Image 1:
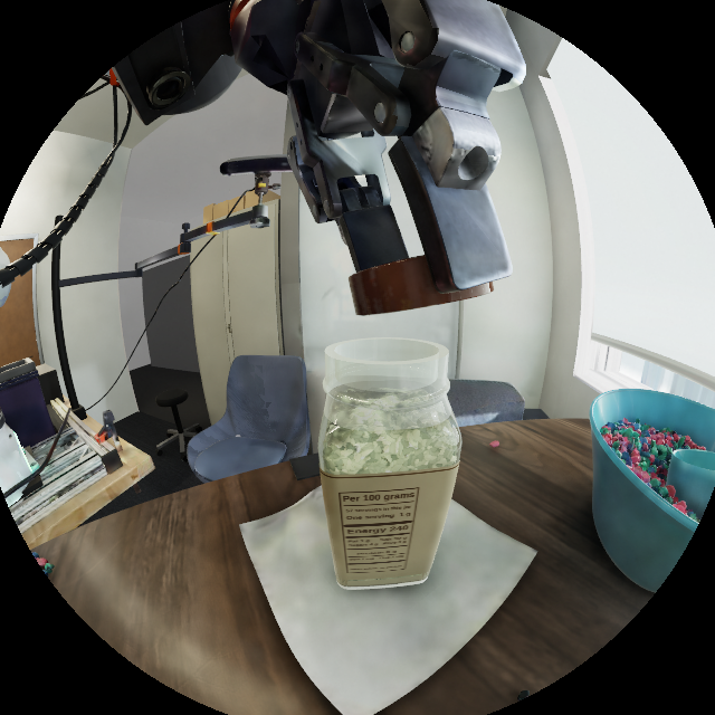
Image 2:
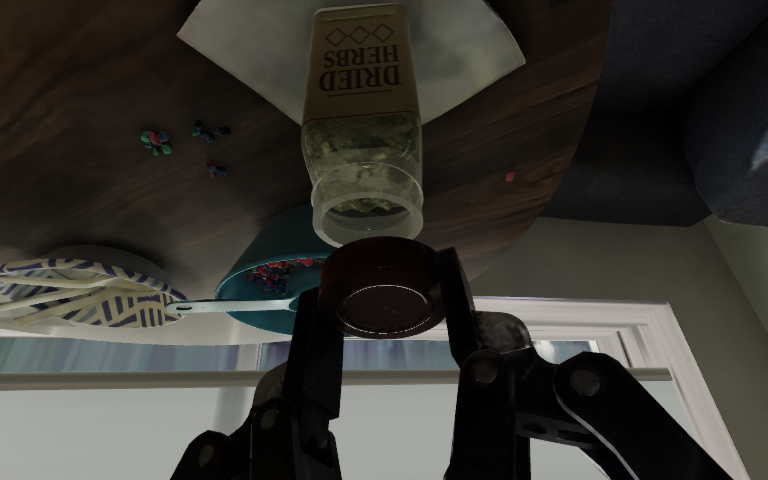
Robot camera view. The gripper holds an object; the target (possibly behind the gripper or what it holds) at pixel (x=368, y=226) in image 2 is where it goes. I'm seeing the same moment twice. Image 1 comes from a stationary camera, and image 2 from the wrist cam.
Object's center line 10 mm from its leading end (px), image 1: [418, 269]
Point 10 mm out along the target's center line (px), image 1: [386, 315]
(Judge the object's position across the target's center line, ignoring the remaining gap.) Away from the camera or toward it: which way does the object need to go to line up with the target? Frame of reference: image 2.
toward
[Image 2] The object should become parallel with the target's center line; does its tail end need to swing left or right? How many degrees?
1° right
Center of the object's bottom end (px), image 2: [384, 278]
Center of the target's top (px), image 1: [386, 347]
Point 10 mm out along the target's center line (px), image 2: [368, 251]
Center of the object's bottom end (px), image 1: [424, 300]
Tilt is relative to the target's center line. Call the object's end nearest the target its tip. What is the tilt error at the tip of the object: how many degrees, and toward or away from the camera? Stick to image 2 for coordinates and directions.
12° away from the camera
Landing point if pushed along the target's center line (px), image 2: [382, 243]
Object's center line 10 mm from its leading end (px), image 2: [384, 303]
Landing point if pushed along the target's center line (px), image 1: [424, 344]
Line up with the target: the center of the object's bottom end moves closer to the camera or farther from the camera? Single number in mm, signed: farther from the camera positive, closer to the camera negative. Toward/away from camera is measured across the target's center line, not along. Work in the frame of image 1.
-6.5
